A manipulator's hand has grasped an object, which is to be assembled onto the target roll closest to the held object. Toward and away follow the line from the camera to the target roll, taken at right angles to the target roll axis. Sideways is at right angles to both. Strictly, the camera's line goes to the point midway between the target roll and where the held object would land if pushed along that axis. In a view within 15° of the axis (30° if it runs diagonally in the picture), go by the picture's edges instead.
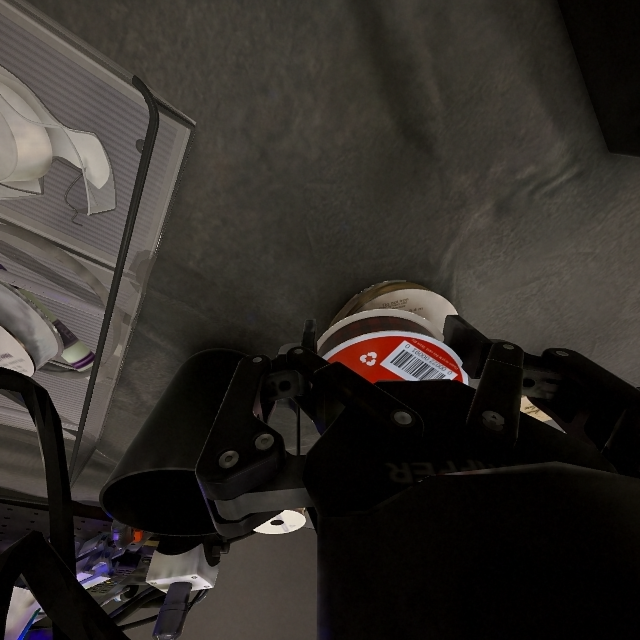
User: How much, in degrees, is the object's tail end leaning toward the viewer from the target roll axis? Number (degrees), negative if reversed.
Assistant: 5

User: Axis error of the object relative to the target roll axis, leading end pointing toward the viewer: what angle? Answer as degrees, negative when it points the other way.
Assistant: -5

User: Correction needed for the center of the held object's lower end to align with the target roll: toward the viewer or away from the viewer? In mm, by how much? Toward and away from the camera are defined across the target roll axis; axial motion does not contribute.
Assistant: away, 4.3 mm

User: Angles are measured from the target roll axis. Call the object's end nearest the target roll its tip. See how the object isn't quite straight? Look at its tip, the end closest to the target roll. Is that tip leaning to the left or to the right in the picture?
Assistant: Right

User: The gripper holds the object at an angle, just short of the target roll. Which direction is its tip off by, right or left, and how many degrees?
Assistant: Right, 4 degrees
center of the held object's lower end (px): (377, 371)
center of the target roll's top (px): (380, 350)
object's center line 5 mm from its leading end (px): (378, 376)
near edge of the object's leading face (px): (352, 314)
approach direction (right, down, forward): [-0.07, -0.52, 0.85]
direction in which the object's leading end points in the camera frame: [0.02, -0.47, 0.88]
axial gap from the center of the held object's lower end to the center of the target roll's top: 24.0 mm
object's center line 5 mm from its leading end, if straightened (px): (379, 376)
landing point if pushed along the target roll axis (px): (369, 350)
